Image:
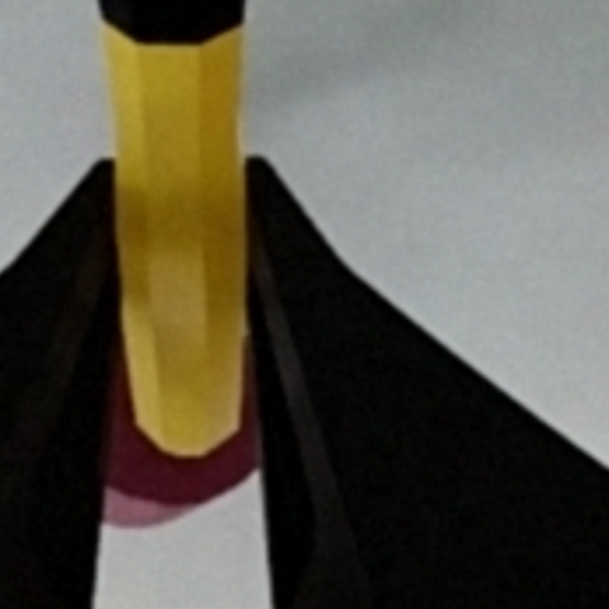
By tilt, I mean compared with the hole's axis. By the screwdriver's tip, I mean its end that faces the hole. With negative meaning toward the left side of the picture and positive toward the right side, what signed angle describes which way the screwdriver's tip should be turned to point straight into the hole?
-15°
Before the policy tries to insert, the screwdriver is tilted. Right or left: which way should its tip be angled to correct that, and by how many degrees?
Left, 15 degrees
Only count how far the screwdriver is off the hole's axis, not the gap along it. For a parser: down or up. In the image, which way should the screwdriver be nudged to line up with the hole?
up
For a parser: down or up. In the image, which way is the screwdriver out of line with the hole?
down
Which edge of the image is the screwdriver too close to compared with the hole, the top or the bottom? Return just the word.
bottom
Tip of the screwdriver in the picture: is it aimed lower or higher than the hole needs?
lower
